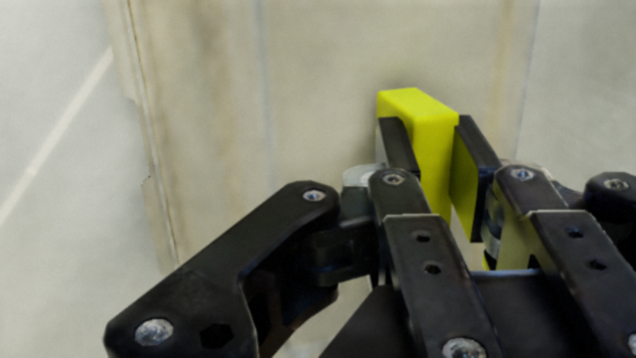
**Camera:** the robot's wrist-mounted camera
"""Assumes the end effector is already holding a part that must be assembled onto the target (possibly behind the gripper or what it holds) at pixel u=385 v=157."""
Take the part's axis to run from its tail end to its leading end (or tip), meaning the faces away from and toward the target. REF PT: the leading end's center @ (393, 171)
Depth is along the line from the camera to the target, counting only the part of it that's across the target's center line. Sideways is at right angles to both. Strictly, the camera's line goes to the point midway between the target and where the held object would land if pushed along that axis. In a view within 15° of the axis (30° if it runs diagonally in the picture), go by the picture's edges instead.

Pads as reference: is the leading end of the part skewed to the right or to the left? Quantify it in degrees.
16 deg left
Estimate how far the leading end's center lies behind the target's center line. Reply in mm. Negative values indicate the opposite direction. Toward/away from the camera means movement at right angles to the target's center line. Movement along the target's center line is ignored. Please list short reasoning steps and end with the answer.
Leading end at (393, 171), target at (385, 157)
Gap along the axis ≈ 5.3 mm
Pushed straight on, it lands at (387, 164)
Its miss has a component of 6.6 px away from the viewer
Scale that way ≈ 2.33 px/mm
Offset = 6.6 / 2.33 = 2.8 mm
Final answer: +2.8
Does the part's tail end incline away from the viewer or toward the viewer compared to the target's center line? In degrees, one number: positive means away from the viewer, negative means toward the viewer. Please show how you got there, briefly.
If it were straight, the part would be seen about 37° from end-on
It's seen about 34° from end-on
Its tail end leans 37 - 34 = 3° toward the viewer, so its leading end points away from the viewer
Final answer: -3
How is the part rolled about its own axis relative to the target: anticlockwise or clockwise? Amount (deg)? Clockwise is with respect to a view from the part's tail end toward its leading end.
1 deg clockwise
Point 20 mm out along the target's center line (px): (410, 184)
